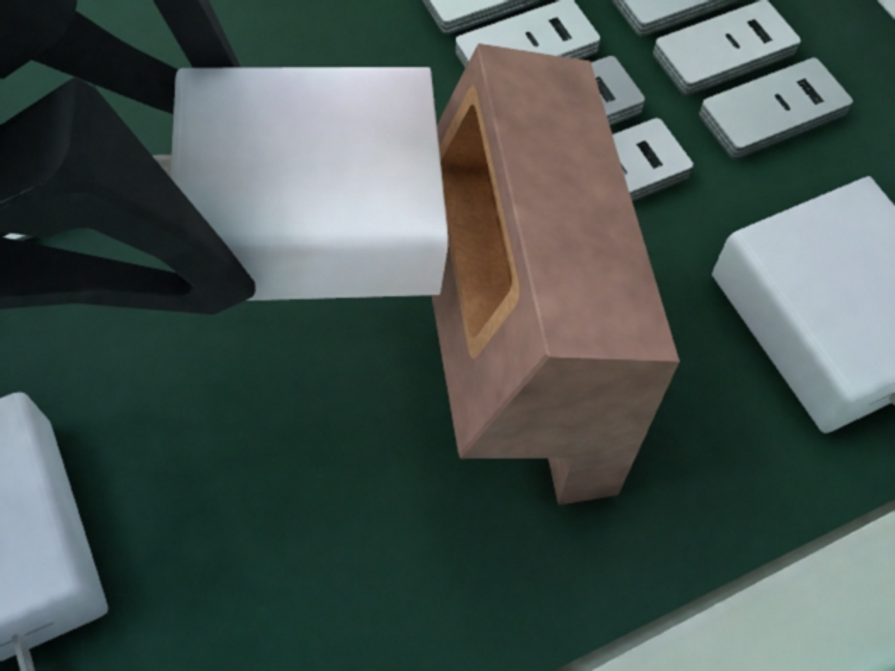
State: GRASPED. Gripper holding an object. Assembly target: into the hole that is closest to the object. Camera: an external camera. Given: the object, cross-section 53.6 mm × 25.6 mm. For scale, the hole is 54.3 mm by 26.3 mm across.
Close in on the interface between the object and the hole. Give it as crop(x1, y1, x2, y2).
crop(50, 0, 580, 530)
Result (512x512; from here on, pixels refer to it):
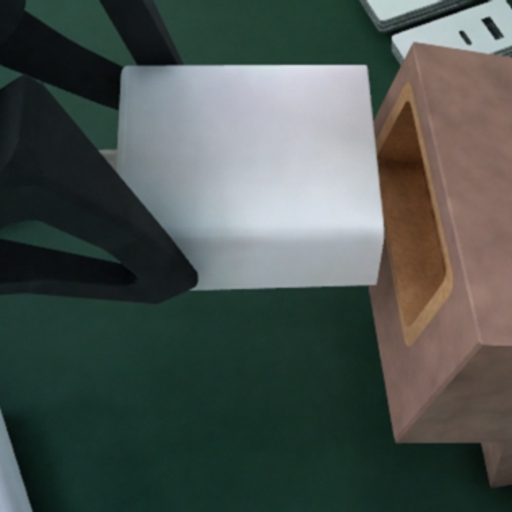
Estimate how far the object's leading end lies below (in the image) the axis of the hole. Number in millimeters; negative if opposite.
-8.8
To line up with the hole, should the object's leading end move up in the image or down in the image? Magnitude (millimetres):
Down, 8.8 mm
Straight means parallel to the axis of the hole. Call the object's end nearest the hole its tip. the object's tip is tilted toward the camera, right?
yes
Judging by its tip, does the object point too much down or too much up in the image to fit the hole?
up
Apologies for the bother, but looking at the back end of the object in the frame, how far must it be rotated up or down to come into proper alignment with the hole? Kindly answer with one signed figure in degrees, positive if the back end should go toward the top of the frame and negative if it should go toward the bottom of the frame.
+6°
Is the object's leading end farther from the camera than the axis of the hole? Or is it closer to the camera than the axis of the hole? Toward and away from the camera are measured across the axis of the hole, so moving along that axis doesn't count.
Farther
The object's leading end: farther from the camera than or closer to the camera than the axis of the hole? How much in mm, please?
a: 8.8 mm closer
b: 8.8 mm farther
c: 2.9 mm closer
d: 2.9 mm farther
b
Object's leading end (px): (371, 174)
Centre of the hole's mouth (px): (407, 212)
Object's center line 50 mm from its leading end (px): (173, 177)
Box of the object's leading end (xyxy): [360, 59, 384, 289]
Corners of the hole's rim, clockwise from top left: (408, 95), (448, 275), (406, 332), (374, 160)
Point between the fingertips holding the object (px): (180, 195)
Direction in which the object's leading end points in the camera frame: [0.99, -0.03, 0.12]
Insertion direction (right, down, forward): [0.93, 0.04, 0.37]
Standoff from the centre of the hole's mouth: 7.4 mm
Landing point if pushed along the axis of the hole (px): (398, 177)
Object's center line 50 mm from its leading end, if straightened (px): (175, 153)
